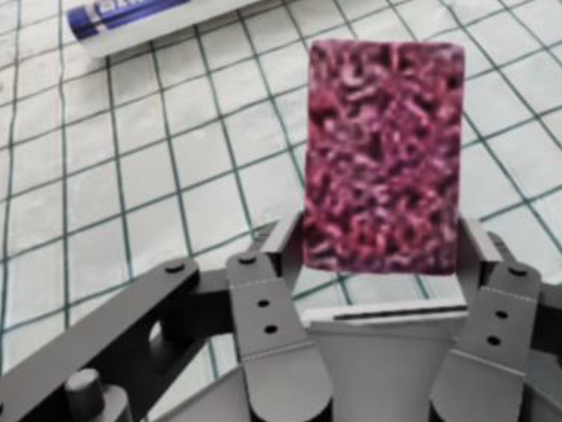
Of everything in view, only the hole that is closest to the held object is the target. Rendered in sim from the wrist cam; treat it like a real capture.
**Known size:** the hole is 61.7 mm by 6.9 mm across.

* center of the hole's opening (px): (409, 312)
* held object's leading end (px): (379, 273)
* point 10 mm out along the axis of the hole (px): (406, 287)
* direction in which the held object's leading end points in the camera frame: [-0.03, 1.00, 0.00]
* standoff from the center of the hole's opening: 17 mm
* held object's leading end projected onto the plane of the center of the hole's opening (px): (383, 316)
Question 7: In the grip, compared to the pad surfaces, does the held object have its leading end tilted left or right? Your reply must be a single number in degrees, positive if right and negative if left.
0.1
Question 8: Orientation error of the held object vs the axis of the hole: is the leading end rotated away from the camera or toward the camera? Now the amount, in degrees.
toward, 1.5°
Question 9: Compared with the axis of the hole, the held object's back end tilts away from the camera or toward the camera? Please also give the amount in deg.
away, 1.5°
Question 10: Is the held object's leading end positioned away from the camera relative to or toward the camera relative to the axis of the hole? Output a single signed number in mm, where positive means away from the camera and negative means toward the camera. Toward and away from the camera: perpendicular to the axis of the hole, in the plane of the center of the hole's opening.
-2
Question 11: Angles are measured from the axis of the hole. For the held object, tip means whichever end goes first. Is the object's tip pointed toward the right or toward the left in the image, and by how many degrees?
Toward the left, 7.4°
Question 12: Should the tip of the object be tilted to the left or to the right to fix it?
The tip should be tilted to the right.
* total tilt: 7.6°
